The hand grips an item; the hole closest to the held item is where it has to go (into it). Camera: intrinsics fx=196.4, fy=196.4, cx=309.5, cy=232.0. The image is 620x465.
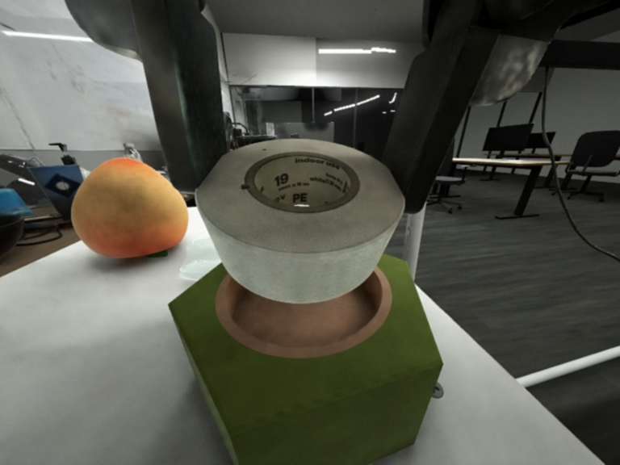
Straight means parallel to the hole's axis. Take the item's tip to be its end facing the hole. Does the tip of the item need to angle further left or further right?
Further right
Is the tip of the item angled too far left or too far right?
Too far left
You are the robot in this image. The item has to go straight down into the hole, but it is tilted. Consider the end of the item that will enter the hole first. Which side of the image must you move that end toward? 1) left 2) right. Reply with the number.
2
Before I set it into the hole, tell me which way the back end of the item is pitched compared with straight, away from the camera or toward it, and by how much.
Toward the camera by 23°
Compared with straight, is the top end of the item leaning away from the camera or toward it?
Toward
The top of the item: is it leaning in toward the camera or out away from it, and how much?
In toward the camera, 23 degrees
